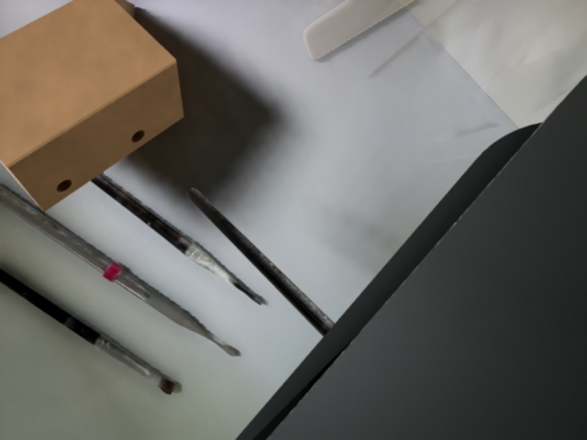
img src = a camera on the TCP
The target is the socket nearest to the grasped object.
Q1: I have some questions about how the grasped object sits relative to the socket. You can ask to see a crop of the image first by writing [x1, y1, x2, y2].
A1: [130, 100, 320, 290]
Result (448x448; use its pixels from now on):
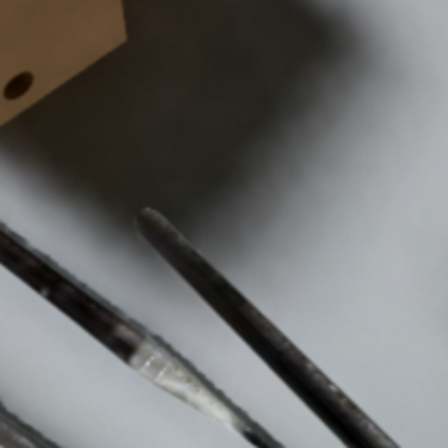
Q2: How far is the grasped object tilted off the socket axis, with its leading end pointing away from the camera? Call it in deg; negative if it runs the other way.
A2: +11
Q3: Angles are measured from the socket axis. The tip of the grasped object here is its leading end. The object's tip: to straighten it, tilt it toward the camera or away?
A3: Toward, by 11°.
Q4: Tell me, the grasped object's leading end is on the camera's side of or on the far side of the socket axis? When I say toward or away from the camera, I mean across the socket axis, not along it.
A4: camera's side
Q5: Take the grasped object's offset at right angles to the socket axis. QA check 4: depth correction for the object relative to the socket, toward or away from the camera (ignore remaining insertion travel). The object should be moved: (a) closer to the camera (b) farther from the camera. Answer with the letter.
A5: b
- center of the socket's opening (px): [18, 86]
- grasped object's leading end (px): [140, 214]
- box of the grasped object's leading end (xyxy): [129, 204, 151, 225]
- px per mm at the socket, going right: 7.2
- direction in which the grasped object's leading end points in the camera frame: [-0.68, -0.62, 0.39]
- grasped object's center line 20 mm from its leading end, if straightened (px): [240, 318]
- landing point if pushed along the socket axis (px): [11, 81]
